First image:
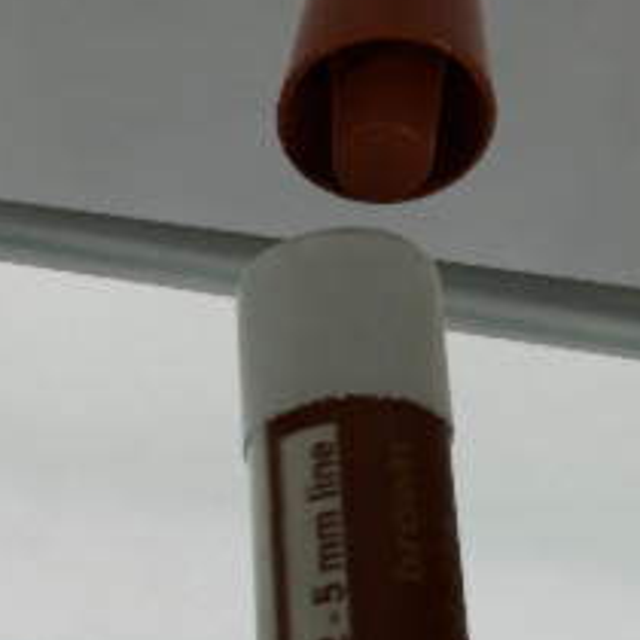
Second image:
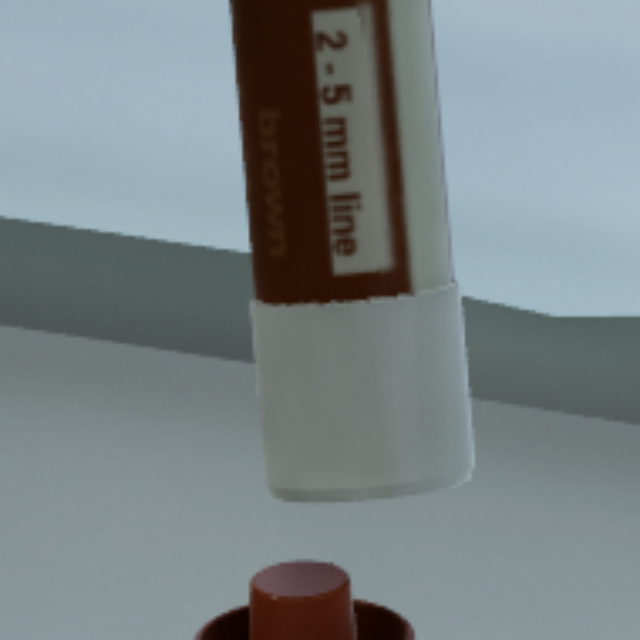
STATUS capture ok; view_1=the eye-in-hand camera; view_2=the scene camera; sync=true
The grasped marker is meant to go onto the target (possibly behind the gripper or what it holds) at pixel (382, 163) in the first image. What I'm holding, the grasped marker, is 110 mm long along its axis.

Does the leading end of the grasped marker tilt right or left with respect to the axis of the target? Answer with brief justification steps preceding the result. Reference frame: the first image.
Leading end at (335, 281)
30 mm back along its center line: (359, 588)
If it were straight, that would be at (315, 542)
The difference has a component of 47.1 px right
At about 12.6 px/mm, that's 47.1 / 12.6 = 3.7 mm
Its rear end leans asin(3.7 / 30) = 7° that way, so its leading end points left
Final answer: left
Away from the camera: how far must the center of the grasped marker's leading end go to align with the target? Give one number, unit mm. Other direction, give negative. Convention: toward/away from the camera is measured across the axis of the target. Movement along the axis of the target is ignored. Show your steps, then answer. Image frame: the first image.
The first image: leading end at (335, 281), target at (382, 163)
The second image: leading end at (371, 487), target at (299, 578)
Let g be the gap along the axis, d the offset away from the first image's camera, and s the offset to the right in the first image
s ≈ -3.2 mm
In the first image it looks 10.3 mm out along the axis: 0.64 g + 0.77 d + 0.01 s = 10.3
In the second image it looks 7.3 mm out along the axis: 0.92 g + 0.36 d + 0.14 s = 7.3
Solving: g = 4.7 mm, d = 9.5 mm
Final answer: -9.5
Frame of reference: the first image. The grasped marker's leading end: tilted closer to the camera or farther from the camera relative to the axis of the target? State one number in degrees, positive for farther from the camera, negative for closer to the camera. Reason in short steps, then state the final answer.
Leading end at (335, 281)
30 mm back along its center line: (359, 588)
If it were straight, that would be at (315, 542)
The difference has a component of 52.3 px farther from the camera
At about 7.77 px/mm, that's 52.3 / 7.77 = 6.7 mm
Its rear end leans asin(6.7 / 30) = 13° that way, so its leading end points closer to the camera
Final answer: -13
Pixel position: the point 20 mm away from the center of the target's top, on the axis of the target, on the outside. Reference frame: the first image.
(372, 327)
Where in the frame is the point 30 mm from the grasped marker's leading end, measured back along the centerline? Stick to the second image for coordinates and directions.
(339, 134)
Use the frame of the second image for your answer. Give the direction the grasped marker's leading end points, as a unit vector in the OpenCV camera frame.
[0.09, 0.99, 0.07]
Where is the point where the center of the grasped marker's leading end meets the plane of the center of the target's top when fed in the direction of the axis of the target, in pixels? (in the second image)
(374, 539)
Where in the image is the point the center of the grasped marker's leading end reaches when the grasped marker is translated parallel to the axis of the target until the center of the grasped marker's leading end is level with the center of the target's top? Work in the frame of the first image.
(338, 245)
